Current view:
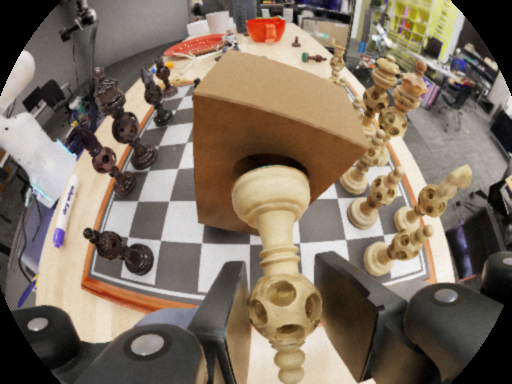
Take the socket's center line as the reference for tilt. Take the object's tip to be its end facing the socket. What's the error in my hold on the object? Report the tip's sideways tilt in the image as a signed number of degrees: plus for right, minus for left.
-12°
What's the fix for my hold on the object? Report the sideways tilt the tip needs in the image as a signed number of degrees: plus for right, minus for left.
12°
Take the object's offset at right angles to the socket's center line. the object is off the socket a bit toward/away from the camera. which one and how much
toward, 4.2 mm
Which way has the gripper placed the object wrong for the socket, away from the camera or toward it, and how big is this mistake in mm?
Toward the camera, 4.2 mm.
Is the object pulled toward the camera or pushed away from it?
pulled
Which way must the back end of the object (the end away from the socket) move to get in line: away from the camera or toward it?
Away from the camera
